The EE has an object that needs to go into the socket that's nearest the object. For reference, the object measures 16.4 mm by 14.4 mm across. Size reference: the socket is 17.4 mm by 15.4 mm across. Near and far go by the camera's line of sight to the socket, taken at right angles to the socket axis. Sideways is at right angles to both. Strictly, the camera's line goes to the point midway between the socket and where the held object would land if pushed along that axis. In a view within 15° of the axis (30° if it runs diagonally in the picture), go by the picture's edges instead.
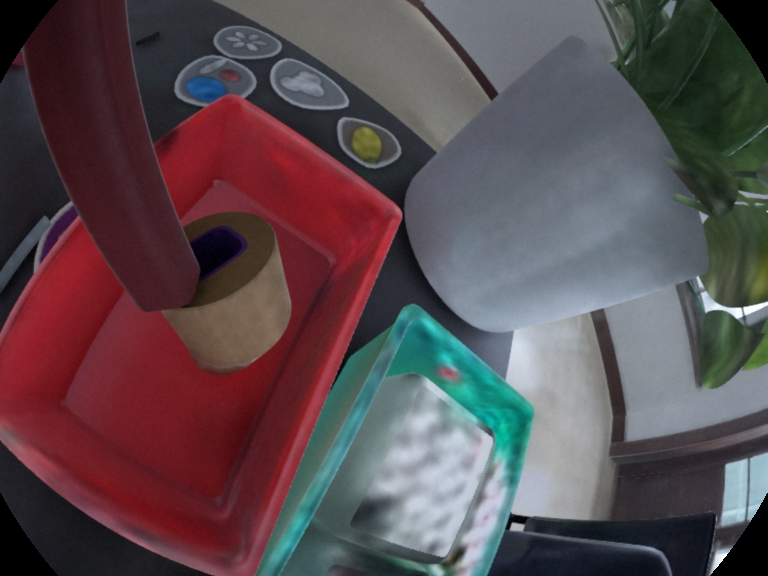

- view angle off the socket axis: 55°

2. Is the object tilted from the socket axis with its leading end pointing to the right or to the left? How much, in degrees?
right, 1°

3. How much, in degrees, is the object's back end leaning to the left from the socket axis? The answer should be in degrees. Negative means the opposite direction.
1
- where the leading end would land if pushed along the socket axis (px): (170, 288)
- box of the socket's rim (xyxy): [175, 228, 241, 279]
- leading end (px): (168, 286)

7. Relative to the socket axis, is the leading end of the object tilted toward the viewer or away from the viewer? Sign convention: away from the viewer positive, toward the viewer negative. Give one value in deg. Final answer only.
1

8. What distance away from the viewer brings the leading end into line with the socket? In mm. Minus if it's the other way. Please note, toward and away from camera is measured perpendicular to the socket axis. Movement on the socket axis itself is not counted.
5.6

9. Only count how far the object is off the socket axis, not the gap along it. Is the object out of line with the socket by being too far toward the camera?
Yes
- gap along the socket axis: 0.7 mm

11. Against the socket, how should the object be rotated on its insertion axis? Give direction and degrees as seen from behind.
Anticlockwise 40°

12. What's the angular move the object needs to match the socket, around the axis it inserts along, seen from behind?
40 degrees counterclockwise
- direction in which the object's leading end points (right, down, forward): [-0.08, 0.65, 0.75]
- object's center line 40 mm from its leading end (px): (97, 130)
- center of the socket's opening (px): (207, 251)
